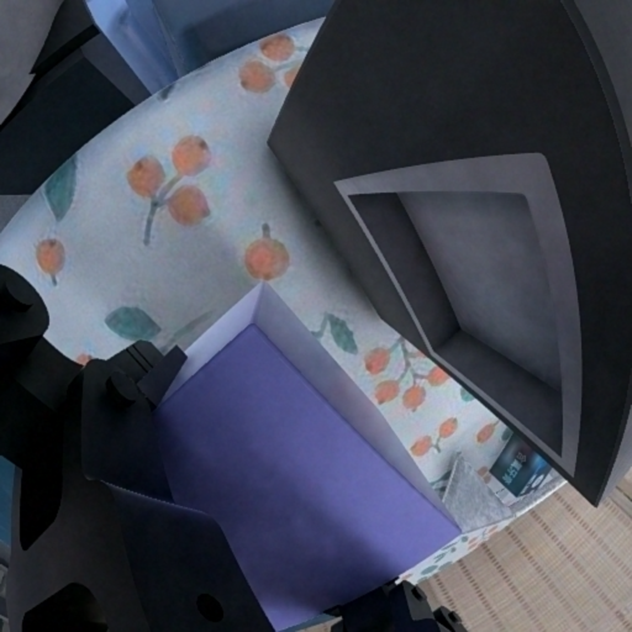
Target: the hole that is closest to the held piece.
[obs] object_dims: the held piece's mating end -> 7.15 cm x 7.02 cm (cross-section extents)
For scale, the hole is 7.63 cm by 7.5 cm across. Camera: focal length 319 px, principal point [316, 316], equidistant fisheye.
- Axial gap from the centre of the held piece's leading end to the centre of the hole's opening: 3.7 cm

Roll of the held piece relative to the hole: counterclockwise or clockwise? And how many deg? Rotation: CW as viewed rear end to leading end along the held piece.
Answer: Counterclockwise, 9.9°
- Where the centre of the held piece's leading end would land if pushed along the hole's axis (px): [452, 310]
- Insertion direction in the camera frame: [0.81, -0.58, 0.00]
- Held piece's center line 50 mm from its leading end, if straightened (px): [213, 476]
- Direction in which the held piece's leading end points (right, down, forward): [0.76, -0.65, -0.02]
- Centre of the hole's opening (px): [457, 313]
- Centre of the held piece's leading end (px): [349, 388]

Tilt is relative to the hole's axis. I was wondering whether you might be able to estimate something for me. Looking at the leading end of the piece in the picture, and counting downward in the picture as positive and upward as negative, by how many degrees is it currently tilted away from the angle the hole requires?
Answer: -4.1°

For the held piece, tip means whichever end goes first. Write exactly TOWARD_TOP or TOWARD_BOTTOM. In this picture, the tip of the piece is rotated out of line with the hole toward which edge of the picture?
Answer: TOWARD_TOP
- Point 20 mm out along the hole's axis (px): [402, 356]
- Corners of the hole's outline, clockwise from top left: [347, 195], [523, 189], [561, 458], [433, 351]

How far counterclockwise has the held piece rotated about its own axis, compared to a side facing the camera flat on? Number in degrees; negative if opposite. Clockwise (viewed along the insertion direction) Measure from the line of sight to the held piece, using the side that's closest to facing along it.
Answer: -27.3
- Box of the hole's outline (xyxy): [347, 189, 561, 458]

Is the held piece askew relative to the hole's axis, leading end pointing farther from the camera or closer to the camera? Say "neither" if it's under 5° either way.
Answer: neither

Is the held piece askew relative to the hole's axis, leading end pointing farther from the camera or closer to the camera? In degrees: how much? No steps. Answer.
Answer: Closer, 2.2°

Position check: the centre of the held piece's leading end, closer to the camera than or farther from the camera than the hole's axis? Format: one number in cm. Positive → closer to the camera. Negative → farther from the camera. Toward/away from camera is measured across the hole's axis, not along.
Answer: -0.1
